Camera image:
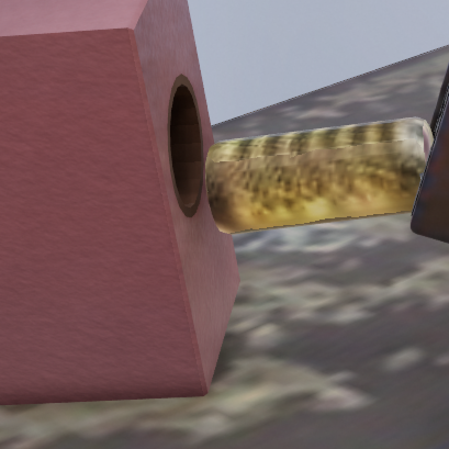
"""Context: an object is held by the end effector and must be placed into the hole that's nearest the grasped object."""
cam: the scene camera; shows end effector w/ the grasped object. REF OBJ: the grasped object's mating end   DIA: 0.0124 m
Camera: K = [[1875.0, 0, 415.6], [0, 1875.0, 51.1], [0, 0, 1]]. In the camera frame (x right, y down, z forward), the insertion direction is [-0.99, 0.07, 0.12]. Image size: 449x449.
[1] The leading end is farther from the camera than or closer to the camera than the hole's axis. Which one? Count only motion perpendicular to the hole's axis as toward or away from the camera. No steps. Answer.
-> farther

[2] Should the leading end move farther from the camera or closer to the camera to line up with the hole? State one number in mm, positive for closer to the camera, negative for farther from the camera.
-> 3

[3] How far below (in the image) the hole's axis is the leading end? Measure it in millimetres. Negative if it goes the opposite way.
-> 6

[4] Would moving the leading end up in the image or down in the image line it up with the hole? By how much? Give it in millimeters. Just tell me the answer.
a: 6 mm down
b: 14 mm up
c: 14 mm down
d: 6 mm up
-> d

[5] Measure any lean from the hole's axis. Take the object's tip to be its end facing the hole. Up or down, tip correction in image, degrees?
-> Up 4°

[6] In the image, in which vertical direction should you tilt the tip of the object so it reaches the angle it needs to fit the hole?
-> Up

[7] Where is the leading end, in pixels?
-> (213, 189)

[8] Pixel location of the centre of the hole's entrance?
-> (186, 145)

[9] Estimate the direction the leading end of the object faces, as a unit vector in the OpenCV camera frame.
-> [-0.98, 0.13, 0.12]

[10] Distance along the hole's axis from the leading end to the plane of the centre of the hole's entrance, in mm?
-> 3 mm

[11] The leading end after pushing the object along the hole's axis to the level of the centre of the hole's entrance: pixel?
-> (193, 190)

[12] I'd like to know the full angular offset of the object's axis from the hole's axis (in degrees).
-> 4°
